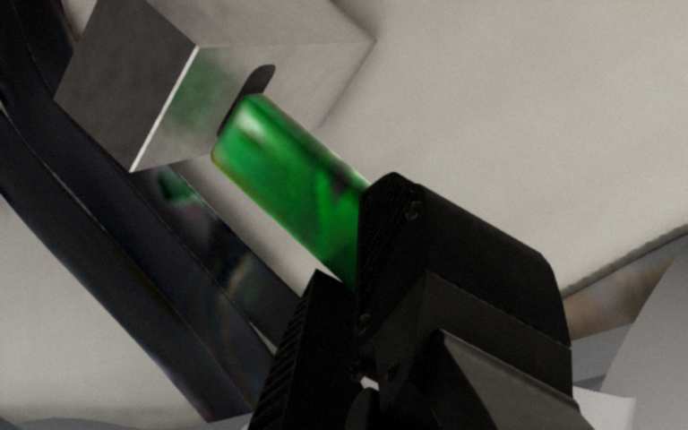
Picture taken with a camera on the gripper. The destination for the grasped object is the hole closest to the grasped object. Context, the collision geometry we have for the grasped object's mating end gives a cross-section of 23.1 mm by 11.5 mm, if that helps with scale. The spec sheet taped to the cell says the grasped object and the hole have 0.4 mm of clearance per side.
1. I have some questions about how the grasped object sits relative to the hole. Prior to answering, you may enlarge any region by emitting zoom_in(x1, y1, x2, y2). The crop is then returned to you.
zoom_in(120, 0, 380, 260)
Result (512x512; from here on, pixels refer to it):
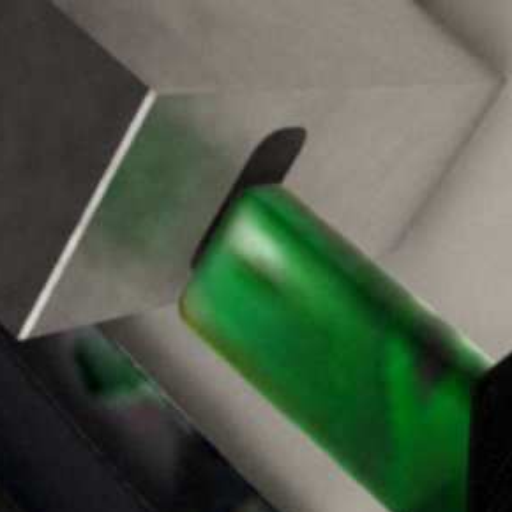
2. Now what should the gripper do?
Tilt the grasped object's rear end 2° to the far side, pivoting on its leading end. Move the grasped object 7 mm toward the top of the picture and 2 mm to the far side. Then push it straight in.
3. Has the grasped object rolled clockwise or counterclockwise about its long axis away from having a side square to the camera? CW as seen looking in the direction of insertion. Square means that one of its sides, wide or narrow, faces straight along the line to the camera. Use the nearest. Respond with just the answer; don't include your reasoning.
Counterclockwise
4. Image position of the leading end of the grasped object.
(220, 242)
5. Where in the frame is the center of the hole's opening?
(248, 200)
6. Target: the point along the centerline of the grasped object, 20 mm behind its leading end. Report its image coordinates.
(326, 338)
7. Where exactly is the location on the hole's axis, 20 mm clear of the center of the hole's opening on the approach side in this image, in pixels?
(355, 295)
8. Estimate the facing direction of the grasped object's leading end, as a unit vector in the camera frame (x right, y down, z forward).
[-0.72, -0.65, 0.25]
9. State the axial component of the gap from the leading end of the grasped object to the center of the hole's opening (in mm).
2
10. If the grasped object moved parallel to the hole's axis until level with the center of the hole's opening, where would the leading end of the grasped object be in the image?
(211, 234)
